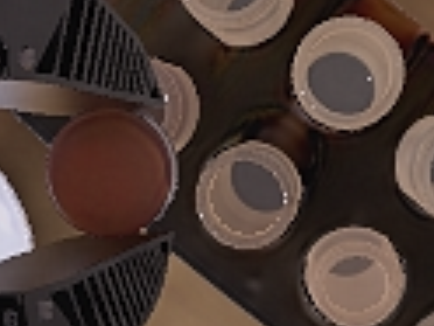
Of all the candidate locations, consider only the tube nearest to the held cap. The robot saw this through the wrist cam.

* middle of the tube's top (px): (125, 107)
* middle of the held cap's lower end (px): (116, 170)
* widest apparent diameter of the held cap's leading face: 128 px
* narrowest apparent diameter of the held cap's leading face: 123 px
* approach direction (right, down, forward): [-0.13, -0.01, 0.99]
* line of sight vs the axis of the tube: 13.9°
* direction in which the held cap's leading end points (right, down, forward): [-0.24, 0.00, 0.97]
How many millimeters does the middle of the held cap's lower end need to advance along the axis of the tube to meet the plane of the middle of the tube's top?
Hard to tell when looking along the axis: roughly 0 to 18 mm. A side view would help.
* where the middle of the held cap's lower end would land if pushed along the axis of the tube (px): (130, 166)
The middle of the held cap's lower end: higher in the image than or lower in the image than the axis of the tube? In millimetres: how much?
lower, 15.4 mm
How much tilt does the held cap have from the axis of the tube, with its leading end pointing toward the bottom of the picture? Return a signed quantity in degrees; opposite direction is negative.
1.0
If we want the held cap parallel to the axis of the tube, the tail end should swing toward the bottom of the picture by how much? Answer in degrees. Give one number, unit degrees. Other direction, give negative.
1.0
